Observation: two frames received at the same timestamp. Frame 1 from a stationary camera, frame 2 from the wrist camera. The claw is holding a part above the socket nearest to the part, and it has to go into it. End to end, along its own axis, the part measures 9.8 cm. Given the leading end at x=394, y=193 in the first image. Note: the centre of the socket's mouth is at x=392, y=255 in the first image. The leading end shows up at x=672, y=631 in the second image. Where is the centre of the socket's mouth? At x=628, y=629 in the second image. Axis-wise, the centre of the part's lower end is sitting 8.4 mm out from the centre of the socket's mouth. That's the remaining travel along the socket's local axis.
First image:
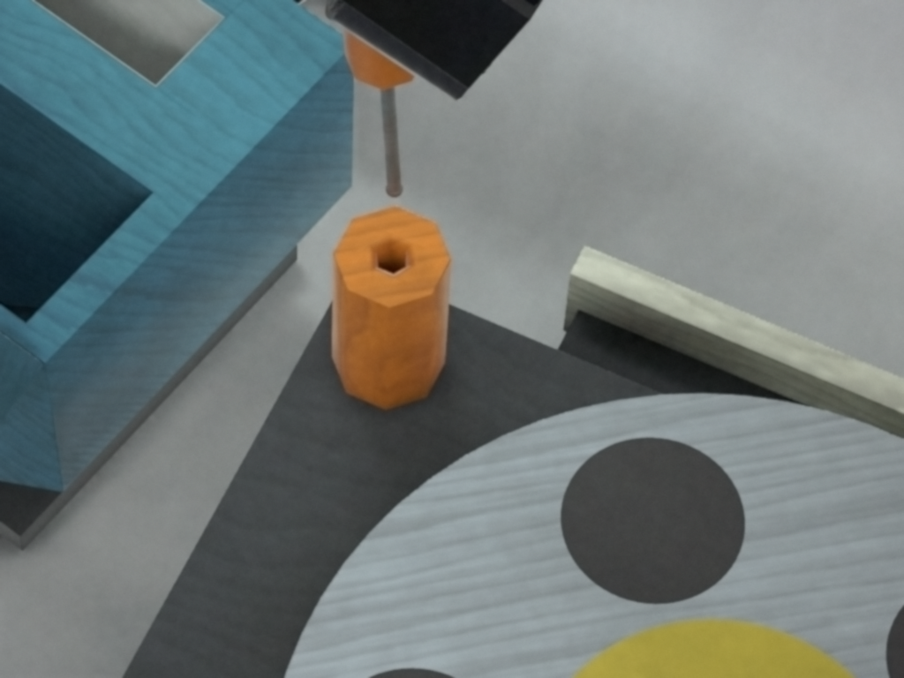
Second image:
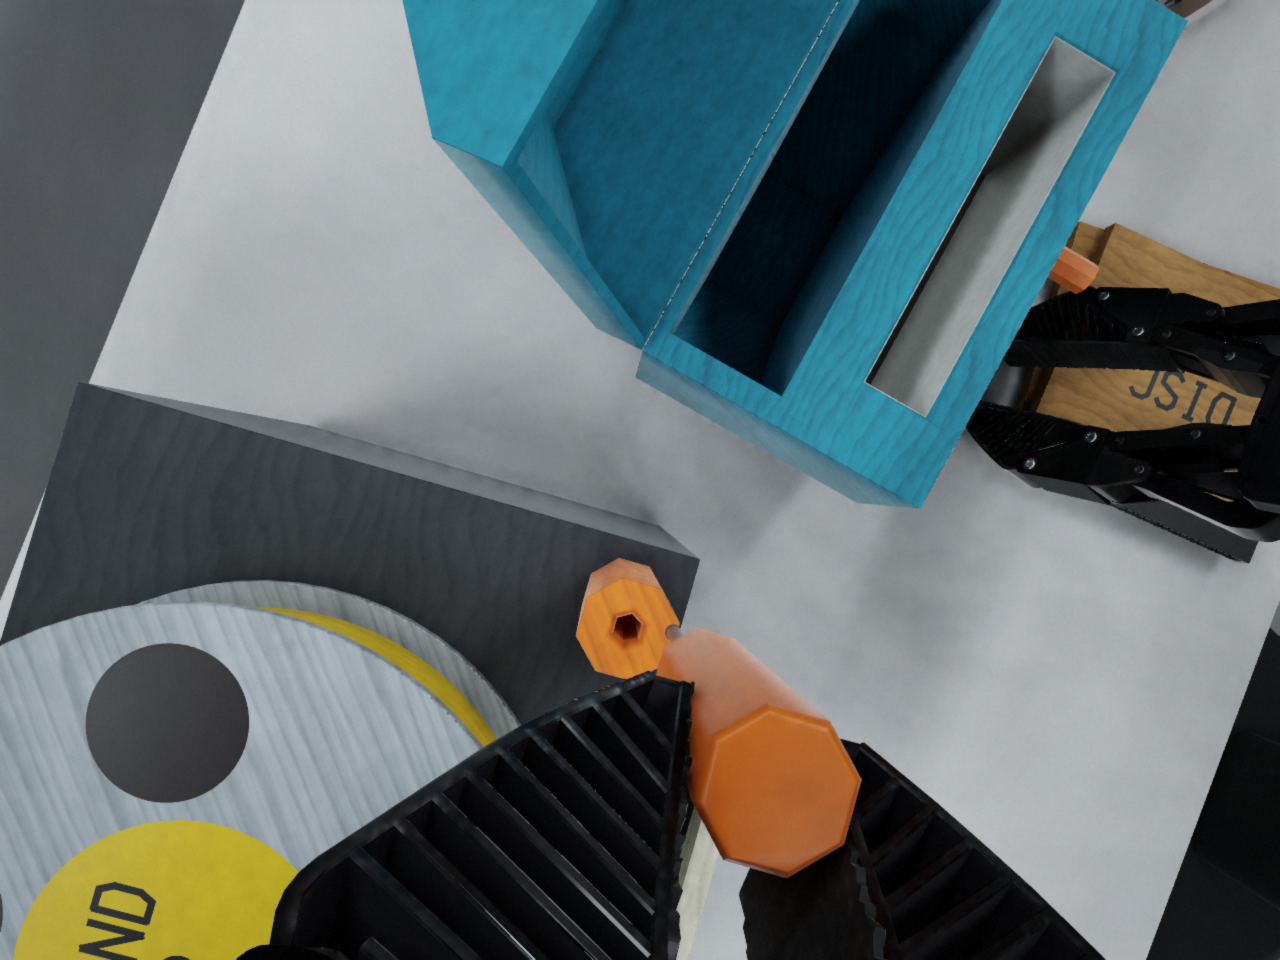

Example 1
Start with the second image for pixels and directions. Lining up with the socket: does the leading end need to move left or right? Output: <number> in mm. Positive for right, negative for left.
-9.4

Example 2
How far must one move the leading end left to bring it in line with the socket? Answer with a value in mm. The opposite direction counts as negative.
+9.4

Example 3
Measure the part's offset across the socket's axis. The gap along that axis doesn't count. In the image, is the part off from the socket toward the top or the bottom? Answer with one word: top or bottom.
top

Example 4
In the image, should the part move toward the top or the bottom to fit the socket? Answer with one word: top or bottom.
bottom

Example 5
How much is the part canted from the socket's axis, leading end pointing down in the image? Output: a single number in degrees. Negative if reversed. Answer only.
+3

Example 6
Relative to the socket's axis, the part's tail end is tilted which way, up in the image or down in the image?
Up
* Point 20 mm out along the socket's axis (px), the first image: x=393, y=204
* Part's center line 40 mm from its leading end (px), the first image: x=387, y=82
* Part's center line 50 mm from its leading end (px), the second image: x=703, y=679
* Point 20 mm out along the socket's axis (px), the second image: x=630, y=649
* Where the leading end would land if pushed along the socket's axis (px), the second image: x=669, y=624
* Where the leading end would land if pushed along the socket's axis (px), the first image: x=393, y=215
